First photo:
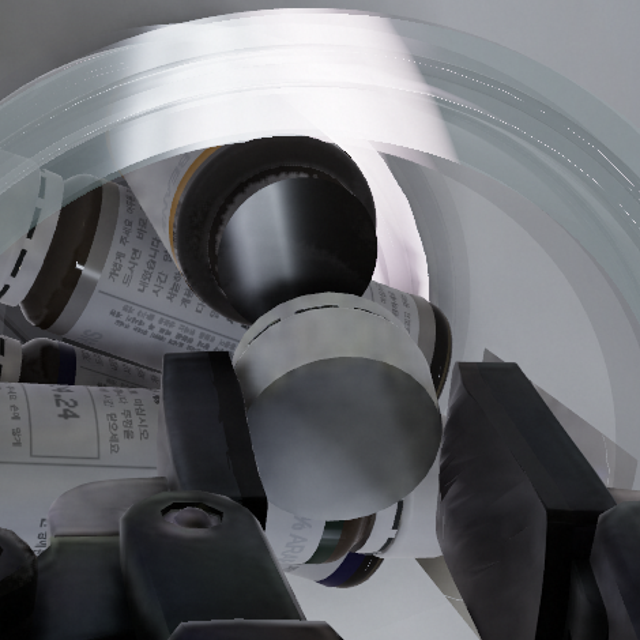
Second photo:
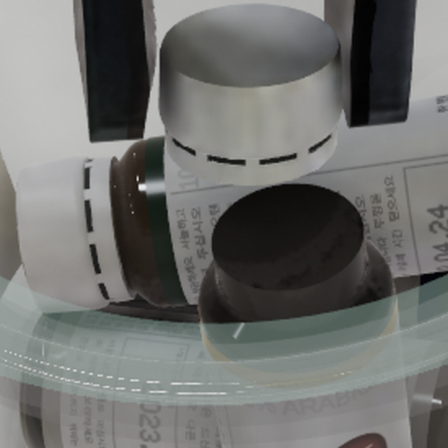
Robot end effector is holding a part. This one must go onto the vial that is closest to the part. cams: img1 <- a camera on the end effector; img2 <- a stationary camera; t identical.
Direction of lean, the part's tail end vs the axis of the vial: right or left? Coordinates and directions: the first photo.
left
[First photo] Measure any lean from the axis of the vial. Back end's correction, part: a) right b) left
a
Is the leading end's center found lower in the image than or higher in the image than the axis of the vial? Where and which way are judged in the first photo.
lower
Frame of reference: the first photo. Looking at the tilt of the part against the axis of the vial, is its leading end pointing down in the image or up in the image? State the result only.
up
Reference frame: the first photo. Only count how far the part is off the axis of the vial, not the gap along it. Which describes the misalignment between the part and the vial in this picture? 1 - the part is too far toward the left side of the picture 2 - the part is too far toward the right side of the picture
2
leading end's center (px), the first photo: (322, 372)
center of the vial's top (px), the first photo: (297, 257)
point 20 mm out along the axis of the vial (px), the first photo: (349, 318)
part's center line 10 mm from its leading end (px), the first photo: (335, 423)
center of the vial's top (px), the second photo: (287, 235)
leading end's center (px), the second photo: (251, 142)
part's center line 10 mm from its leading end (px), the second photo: (250, 69)
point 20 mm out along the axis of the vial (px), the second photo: (269, 109)
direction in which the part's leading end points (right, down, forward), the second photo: [0.05, 0.82, 0.57]
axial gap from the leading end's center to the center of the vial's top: 5.1 mm
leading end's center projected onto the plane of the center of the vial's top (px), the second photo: (255, 173)
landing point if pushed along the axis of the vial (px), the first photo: (310, 355)
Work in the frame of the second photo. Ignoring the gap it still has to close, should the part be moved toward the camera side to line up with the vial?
Yes
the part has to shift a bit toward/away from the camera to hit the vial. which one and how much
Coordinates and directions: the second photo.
toward, 11.8 mm
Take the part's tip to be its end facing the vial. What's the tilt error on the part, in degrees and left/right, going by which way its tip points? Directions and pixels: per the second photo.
7° left
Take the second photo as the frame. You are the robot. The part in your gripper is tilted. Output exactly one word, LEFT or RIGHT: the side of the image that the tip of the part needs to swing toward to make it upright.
RIGHT
